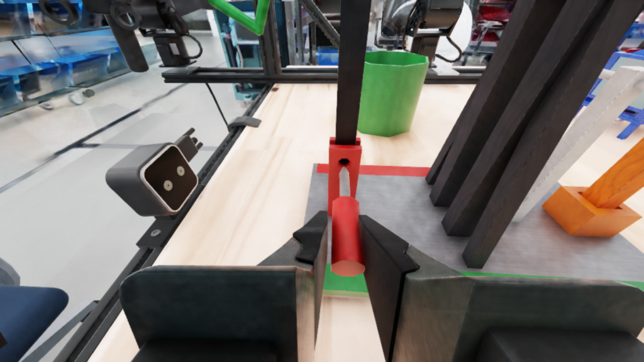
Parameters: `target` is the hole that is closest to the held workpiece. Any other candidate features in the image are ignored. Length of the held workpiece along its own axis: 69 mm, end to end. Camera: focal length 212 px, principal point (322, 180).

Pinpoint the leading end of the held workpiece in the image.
(343, 167)
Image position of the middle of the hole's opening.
(344, 163)
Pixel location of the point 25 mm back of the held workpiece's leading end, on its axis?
(344, 194)
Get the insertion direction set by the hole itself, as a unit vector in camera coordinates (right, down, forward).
[0.06, -0.65, 0.76]
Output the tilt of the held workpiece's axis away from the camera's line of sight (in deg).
38°
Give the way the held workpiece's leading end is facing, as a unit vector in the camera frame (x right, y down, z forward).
[0.05, -0.66, 0.75]
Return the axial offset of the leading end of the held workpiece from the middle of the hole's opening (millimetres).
8.5 mm
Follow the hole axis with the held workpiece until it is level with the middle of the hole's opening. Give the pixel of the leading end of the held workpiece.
(343, 160)
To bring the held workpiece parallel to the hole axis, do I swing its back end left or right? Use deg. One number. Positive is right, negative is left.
-1
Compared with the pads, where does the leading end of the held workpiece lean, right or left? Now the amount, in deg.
Right, 1°
